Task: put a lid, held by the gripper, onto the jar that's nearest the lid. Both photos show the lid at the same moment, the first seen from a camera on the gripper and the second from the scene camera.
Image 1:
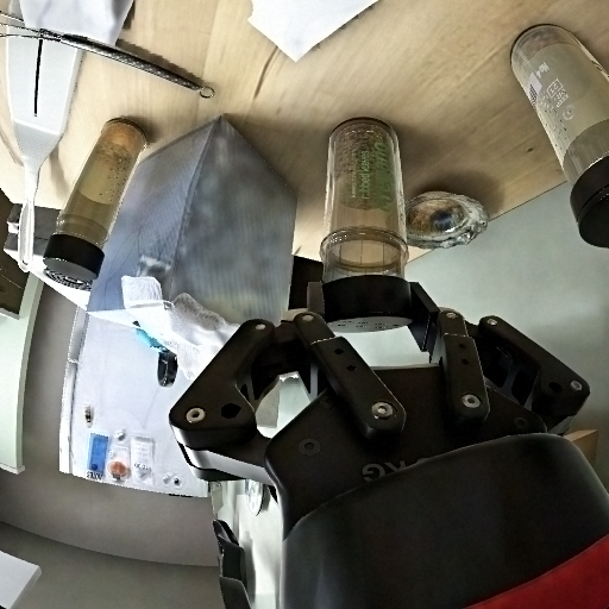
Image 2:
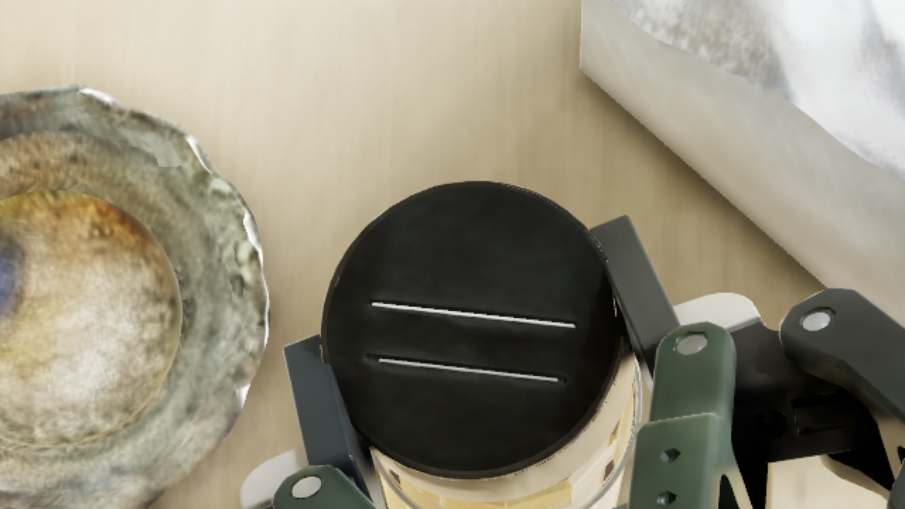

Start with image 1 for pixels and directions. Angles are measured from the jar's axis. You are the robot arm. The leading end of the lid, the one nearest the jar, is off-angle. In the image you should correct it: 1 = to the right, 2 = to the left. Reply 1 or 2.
1
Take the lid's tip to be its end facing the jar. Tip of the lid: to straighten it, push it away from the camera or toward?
Away
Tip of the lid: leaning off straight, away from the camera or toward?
Toward
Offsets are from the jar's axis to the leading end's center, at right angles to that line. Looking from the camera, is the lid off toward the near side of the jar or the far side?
Far side
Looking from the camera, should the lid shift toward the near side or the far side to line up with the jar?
Near side
